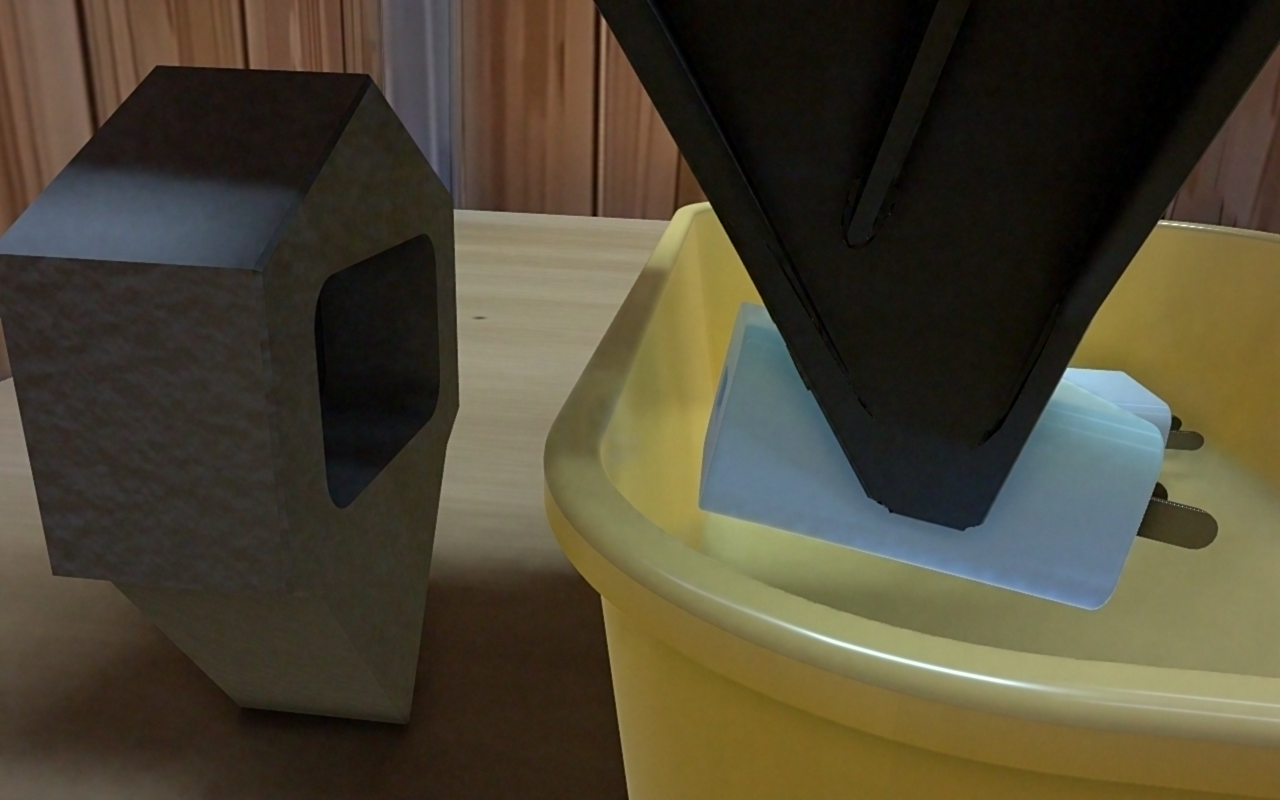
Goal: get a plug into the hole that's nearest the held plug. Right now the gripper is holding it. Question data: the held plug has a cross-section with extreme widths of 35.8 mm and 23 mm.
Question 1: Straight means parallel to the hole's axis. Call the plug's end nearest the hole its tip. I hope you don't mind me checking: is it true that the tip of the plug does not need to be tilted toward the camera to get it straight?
Yes
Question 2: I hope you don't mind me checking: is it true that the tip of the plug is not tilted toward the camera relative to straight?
No
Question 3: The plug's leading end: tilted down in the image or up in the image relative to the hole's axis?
up
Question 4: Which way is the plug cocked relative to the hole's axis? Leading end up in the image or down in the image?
up
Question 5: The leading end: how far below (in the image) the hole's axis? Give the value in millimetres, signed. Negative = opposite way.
1.8
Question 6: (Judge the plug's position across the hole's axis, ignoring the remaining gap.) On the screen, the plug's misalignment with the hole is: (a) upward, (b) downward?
(b) downward
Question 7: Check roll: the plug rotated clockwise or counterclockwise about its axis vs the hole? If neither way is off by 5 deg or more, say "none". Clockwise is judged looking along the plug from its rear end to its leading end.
clockwise
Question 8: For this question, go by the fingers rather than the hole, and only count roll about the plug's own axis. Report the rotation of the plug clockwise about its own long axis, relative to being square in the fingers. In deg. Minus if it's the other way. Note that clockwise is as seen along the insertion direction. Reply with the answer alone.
10.0
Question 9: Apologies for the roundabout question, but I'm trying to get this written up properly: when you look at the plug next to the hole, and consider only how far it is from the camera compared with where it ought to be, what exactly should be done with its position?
Move it closer to the camera
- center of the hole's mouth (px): (388, 358)
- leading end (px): (721, 394)
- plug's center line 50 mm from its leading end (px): (1095, 488)
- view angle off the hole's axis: 69.2 deg
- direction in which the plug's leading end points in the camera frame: [-0.97, -0.24, 0.04]
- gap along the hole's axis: 44.7 mm
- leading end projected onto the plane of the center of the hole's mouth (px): (392, 371)
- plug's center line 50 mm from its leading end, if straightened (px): (1114, 422)
